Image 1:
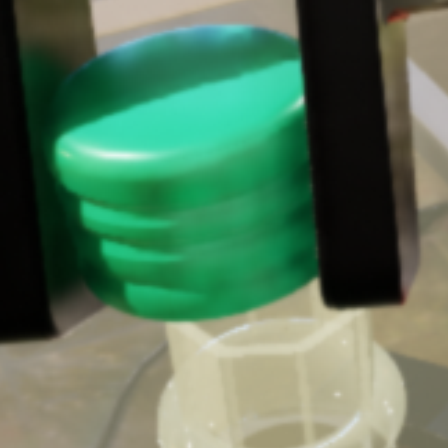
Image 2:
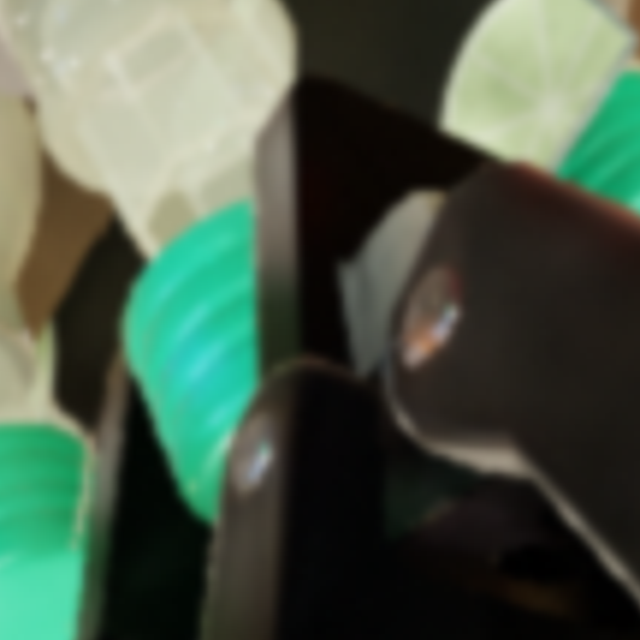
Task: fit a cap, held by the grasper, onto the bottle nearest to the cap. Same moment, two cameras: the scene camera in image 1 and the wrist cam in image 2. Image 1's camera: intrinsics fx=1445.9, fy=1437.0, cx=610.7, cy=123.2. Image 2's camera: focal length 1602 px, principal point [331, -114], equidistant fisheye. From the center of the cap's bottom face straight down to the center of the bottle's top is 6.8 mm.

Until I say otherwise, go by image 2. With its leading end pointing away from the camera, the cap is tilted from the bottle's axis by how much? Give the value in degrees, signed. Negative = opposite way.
-1

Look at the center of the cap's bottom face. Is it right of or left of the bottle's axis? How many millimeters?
2.2 mm left

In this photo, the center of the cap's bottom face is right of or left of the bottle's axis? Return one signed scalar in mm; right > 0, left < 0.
-2.2

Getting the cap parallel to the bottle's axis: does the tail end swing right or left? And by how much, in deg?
6° right

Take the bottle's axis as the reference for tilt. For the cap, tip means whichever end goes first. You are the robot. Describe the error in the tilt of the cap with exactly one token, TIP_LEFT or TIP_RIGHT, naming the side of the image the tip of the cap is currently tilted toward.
TIP_RIGHT

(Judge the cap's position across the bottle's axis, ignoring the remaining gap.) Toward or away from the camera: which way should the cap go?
Toward the camera

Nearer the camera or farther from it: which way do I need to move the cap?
Nearer the camera.
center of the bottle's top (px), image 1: [268, 288]
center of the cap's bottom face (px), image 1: [222, 241]
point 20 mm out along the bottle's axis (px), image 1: [248, 121]
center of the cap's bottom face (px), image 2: [265, 286]
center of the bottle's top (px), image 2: [241, 200]
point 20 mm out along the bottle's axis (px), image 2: [349, 366]
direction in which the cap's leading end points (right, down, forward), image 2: [-0.37, -0.58, 0.73]
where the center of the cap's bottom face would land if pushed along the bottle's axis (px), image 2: [232, 233]
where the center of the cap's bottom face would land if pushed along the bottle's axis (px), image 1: [229, 295]
